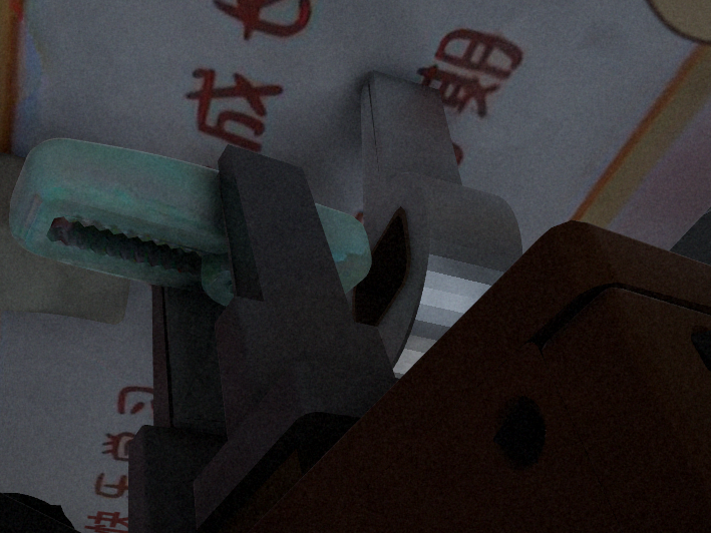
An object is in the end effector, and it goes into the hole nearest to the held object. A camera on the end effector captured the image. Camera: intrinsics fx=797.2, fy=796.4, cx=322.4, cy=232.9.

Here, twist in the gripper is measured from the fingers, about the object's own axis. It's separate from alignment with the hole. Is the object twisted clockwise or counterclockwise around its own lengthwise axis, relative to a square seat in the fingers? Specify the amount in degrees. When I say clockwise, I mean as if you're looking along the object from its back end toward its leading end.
11° clockwise

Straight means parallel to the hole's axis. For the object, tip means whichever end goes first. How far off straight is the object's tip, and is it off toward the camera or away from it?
13°, away from the camera

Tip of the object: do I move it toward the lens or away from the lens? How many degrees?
Toward the lens, 13°

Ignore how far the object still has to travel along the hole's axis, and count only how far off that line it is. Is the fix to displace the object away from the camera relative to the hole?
Yes

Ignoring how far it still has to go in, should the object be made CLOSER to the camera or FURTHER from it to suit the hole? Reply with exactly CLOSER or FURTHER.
FURTHER

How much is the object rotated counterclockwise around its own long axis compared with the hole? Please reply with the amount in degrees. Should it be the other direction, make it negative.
-7

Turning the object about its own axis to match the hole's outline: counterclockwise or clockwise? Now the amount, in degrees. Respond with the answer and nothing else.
7° counterclockwise

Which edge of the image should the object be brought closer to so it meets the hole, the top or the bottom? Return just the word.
bottom

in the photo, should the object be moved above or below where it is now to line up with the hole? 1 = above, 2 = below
2

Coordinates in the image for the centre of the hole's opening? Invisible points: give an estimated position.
[378, 280]

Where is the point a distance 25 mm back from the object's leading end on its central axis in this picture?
[248, 244]

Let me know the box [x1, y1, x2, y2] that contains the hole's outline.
[355, 216, 406, 342]

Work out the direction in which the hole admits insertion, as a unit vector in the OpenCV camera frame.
[0.94, 0.23, 0.25]

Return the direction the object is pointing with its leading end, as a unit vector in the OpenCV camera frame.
[0.86, 0.22, 0.46]

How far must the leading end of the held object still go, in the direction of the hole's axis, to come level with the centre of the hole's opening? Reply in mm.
9 mm

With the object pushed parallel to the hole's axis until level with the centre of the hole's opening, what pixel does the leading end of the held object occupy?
[391, 278]
